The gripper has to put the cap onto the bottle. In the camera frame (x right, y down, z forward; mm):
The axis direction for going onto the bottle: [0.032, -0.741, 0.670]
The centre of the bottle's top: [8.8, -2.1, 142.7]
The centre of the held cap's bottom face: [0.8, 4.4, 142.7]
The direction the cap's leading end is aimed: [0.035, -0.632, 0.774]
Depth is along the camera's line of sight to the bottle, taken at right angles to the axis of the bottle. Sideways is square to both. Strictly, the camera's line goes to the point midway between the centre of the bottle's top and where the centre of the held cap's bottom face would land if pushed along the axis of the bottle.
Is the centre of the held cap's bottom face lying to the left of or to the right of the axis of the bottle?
left
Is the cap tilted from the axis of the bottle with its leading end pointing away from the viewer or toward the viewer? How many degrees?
away, 9°
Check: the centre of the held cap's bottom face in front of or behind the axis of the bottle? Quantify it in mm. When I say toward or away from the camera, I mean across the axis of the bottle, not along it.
behind, 4 mm
